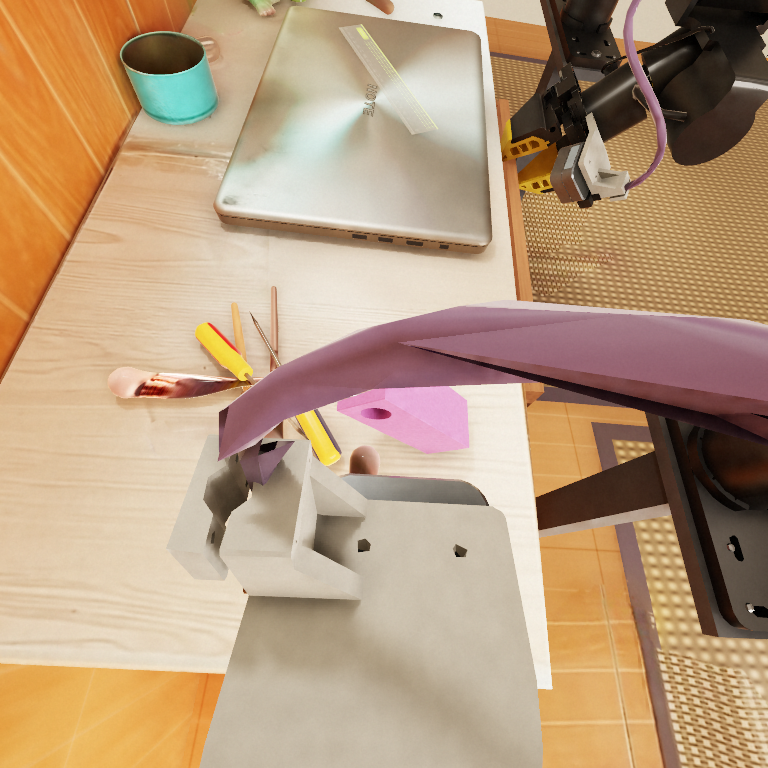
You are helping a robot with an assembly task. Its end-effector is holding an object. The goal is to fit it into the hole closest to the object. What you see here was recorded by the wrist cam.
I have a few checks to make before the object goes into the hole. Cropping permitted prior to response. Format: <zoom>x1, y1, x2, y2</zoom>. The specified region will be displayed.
<zoom>320, 390, 430, 500</zoom>
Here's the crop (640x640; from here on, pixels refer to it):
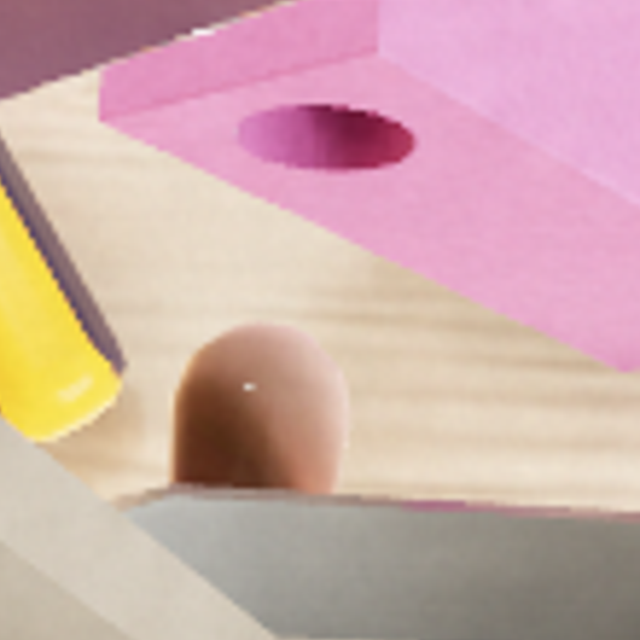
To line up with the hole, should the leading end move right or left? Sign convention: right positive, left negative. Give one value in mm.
4.2
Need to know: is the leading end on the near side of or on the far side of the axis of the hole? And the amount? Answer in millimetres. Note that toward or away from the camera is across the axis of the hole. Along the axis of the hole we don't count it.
0.0 mm
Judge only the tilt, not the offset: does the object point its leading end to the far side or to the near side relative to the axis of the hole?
Far side
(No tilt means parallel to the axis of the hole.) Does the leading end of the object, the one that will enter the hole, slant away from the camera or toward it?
away
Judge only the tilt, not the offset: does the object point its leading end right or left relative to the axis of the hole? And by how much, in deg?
Left, 1.0°
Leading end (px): (266, 329)
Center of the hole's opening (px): (325, 139)
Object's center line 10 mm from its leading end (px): (260, 436)
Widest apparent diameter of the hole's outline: 182 px
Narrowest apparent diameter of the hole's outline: 66 px
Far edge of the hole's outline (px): (322, 171)
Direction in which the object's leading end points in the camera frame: [0.03, -0.84, 0.54]
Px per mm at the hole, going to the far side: 3.9
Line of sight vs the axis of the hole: 68.9°
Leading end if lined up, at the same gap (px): (313, 331)
